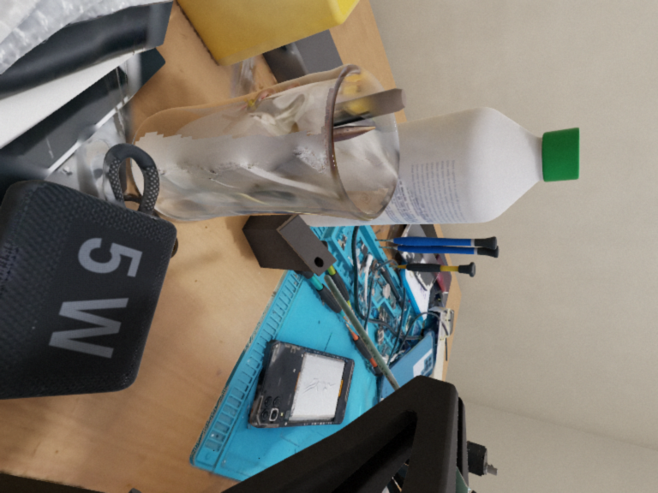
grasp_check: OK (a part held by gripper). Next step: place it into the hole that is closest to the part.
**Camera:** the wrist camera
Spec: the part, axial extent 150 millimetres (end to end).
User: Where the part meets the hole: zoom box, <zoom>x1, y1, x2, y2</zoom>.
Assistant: <zoom>270, 220, 370, 320</zoom>
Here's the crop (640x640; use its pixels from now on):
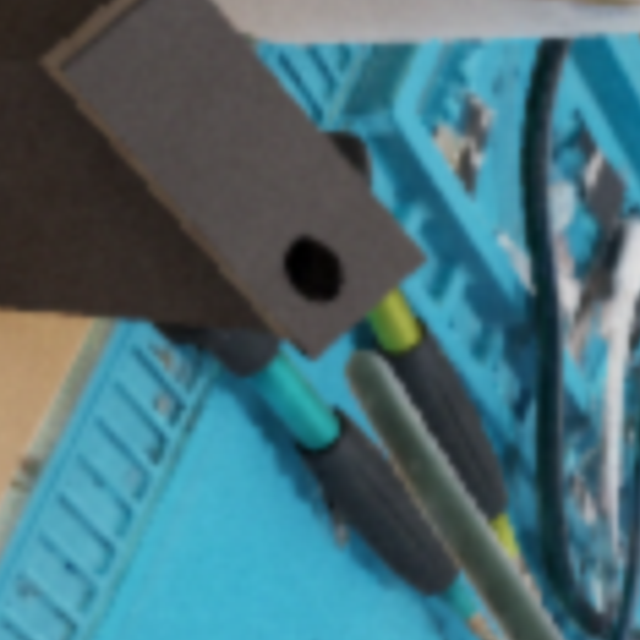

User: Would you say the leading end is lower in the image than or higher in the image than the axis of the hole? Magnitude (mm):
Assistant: lower, 6 mm

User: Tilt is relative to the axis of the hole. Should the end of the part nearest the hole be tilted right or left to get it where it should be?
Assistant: right

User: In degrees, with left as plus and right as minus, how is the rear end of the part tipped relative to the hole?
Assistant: -2°

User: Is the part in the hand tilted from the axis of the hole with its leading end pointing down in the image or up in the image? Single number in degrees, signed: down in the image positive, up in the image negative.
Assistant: -14

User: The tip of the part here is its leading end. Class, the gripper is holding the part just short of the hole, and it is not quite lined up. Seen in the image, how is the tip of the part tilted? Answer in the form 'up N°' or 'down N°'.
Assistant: up 14°
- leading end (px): [362, 367]
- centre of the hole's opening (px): [313, 270]
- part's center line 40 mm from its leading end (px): [480, 559]
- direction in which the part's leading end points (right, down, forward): [-0.25, -0.32, 0.91]

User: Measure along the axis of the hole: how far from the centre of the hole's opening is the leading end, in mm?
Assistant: Hard to tell from nearly end-on: about 19 to 45 mm. A side view would help.
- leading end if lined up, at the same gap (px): [373, 306]
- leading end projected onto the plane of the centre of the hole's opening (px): [304, 325]
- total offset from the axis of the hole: 6 mm
